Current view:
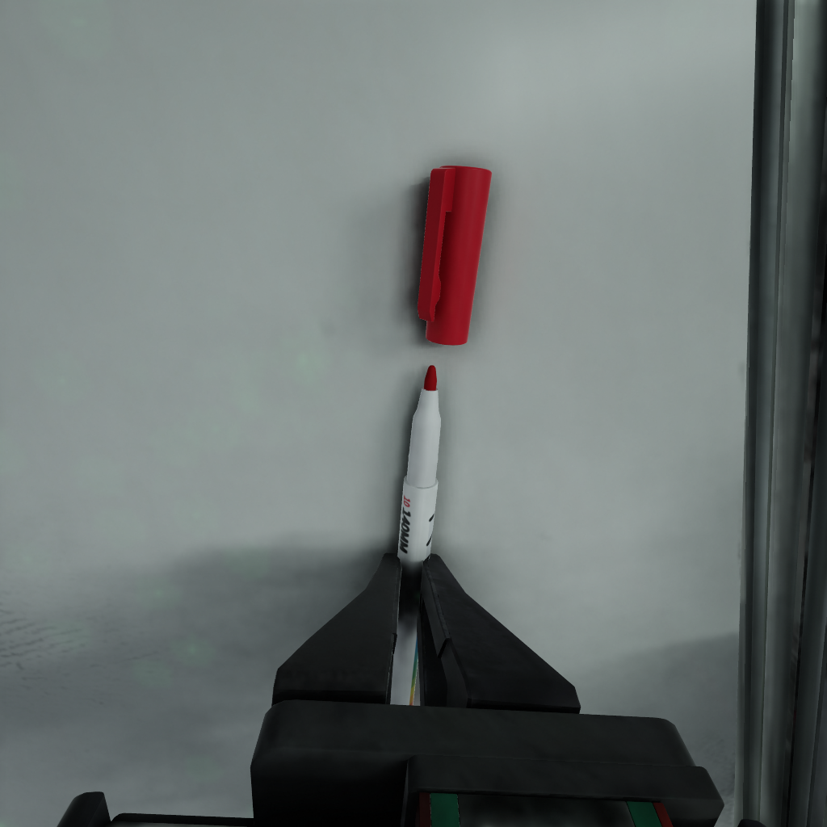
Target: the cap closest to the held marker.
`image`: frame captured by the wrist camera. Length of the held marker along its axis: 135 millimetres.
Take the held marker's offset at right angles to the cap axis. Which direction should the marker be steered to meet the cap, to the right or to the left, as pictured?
It should be steered to the right.
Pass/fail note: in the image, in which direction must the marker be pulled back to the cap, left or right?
Right
